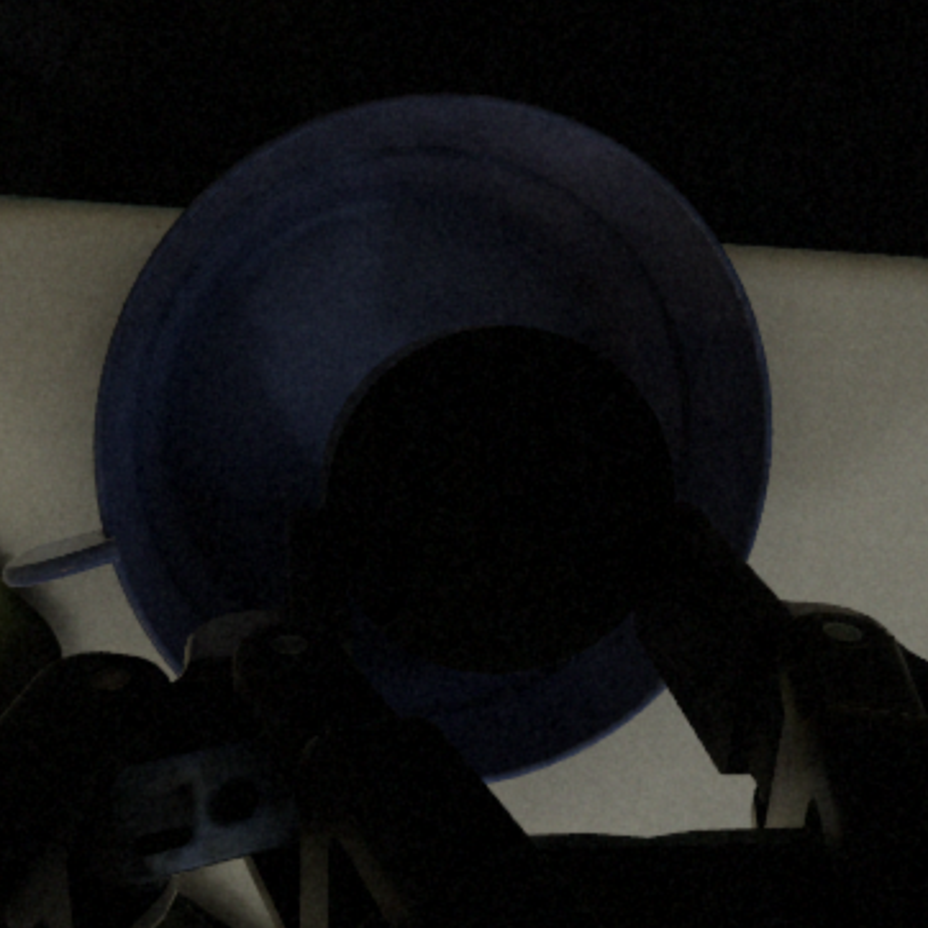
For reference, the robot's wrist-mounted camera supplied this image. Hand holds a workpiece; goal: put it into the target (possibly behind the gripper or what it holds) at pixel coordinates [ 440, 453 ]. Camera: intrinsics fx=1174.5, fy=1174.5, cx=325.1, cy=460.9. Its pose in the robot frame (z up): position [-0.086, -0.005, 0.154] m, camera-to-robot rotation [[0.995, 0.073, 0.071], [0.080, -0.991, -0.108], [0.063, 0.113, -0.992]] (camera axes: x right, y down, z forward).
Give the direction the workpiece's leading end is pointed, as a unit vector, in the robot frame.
[-0.01, 0.01, -1.00]
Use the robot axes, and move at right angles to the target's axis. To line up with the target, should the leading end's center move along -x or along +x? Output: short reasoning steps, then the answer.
Move right ≈ -5.6 mm, along [1.00, 0.08, 0.00]
Move toward the bottom of the picture ≈ -4.9 mm, along [0.08, -1.00, 0.00]
x: -5.6 × 1.0 + -4.9 × 0.08 = -6.0 mm
Answer: -x
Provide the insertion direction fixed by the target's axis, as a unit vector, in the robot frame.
[0.00, 0.00, -1.00]
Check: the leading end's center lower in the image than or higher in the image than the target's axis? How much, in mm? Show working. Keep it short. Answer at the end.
Leading end at (481, 488), target at (440, 453)
Gap along the axis ≈ 4.3 mm
Pushed straight in, it lands at (475, 484)
Its miss has a component of 31.4 px toward the bottom of the picture
Scale that way ≈ 6.45 px/mm
Offset = 31.4 / 6.45 = 4.9 mm
Answer: 4.9 mm lower
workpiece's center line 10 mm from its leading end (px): (495, 498)
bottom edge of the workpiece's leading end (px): (478, 646)
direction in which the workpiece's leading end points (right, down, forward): [-0.07, -0.12, 0.99]
